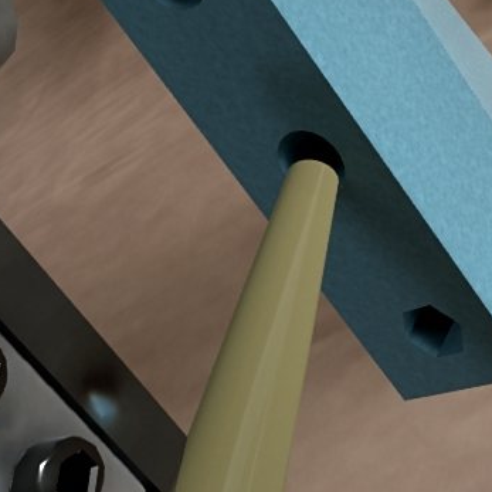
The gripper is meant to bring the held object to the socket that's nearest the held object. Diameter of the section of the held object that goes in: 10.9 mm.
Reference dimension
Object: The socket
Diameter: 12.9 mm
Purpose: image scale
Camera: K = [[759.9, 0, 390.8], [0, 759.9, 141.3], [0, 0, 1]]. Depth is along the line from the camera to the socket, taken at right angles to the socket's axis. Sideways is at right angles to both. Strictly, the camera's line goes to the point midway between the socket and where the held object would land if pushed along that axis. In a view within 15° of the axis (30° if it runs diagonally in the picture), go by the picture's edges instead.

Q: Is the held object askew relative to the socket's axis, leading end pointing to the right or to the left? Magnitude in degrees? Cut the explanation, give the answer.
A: 19° left
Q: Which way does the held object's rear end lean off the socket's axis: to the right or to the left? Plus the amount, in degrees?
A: 19° right
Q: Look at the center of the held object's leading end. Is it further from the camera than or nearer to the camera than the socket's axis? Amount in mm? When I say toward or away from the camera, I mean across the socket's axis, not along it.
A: 0 mm
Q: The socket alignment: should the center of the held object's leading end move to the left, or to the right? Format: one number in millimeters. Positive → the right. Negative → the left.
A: -2
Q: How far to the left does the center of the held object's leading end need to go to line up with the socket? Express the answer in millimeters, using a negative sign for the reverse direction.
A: 2
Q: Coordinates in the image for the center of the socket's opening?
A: [310, 164]
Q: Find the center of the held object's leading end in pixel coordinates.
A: [313, 177]
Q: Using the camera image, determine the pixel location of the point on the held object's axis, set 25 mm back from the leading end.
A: [279, 302]
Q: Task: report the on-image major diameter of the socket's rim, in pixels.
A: 76
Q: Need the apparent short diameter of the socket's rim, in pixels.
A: 55
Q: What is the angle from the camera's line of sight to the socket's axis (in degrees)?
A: 44
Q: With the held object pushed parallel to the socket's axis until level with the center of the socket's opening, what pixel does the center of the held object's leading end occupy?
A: [317, 173]
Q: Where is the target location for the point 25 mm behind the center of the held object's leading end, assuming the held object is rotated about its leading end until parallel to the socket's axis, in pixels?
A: [230, 270]
